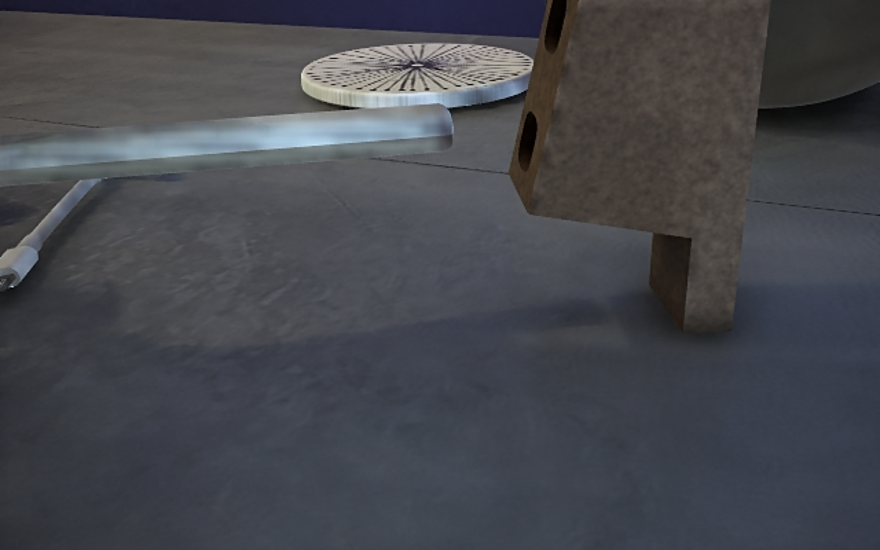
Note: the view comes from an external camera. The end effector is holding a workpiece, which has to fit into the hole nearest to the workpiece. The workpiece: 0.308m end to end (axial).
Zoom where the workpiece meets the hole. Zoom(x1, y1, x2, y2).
zoom(220, 0, 550, 330)
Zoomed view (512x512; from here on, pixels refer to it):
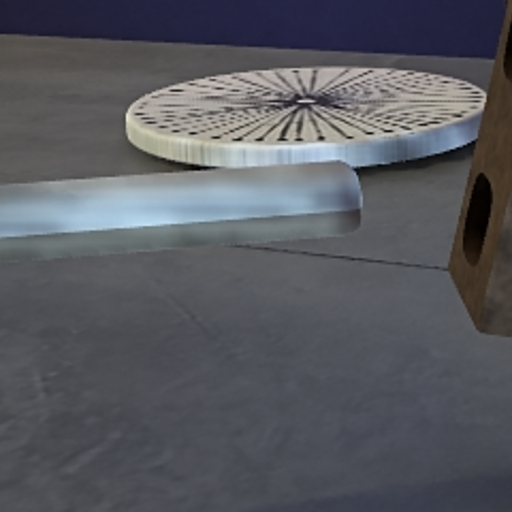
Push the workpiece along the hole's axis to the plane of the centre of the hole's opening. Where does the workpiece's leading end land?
(468, 214)
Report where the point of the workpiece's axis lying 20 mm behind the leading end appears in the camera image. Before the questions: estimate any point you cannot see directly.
(205, 212)
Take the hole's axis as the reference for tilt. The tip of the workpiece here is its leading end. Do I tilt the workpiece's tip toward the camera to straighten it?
Yes.
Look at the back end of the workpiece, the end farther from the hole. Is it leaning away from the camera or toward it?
Toward it
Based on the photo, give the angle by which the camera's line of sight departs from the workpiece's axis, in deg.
77 degrees
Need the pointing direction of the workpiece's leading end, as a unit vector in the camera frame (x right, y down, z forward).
[0.97, -0.13, 0.20]
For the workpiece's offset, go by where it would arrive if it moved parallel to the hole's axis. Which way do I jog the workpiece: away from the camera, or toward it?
toward
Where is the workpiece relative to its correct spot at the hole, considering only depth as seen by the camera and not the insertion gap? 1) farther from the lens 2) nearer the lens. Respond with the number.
1
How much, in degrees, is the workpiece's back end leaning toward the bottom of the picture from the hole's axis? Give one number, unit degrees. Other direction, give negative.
14
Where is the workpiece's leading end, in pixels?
(354, 196)
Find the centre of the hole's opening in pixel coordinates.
(476, 219)
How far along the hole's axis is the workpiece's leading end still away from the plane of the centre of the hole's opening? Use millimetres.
16 mm
